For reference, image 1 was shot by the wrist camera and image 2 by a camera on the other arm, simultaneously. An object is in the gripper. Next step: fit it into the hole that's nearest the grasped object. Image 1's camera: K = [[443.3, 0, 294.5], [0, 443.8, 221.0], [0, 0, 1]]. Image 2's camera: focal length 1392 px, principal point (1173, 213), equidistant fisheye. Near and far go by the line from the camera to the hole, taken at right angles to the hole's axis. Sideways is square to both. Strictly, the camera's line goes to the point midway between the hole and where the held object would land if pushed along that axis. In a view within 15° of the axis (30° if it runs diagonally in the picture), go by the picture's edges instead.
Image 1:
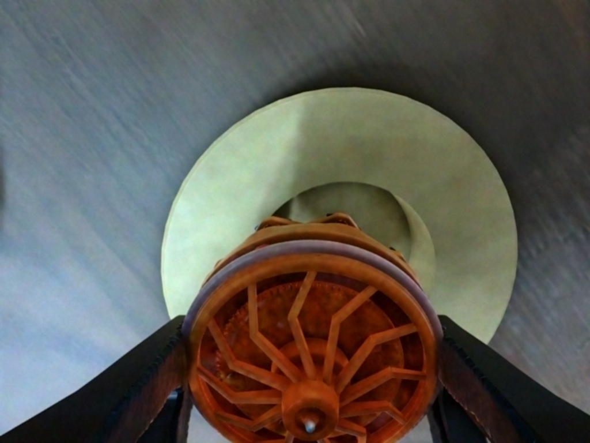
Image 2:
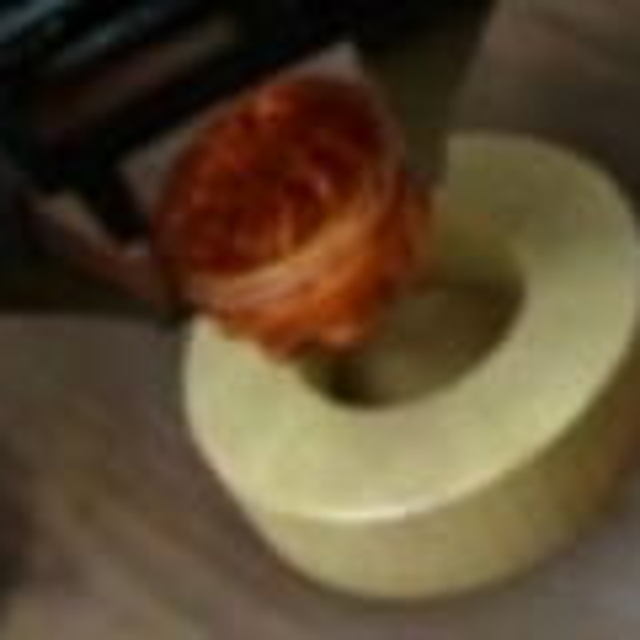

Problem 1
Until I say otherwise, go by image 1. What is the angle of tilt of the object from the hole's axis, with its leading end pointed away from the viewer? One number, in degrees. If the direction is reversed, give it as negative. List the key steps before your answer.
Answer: Leading end at (311, 307)
30 mm back along its center line: (310, 396)
If it were straight, that would be at (326, 382)
The difference has a component of 9.0 px away from the viewer
At about 4.95 px/mm, that's 9.0 / 4.95 = 1.8 mm
Its rear end leans asin(1.8 / 30) = 3° that way, so its leading end points toward the viewer
Answer: -3
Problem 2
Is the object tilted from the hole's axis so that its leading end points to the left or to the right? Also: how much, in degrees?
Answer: Right, 7°
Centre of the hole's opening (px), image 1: (343, 274)
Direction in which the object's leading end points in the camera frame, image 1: [0.04, -0.34, 0.94]
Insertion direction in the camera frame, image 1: [-0.06, -0.25, 0.97]
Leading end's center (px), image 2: (320, 254)
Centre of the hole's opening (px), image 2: (404, 303)
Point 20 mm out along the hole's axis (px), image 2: (371, 232)
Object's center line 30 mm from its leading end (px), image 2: (251, 150)
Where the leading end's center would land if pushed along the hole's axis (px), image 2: (356, 326)
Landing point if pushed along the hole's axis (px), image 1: (304, 276)
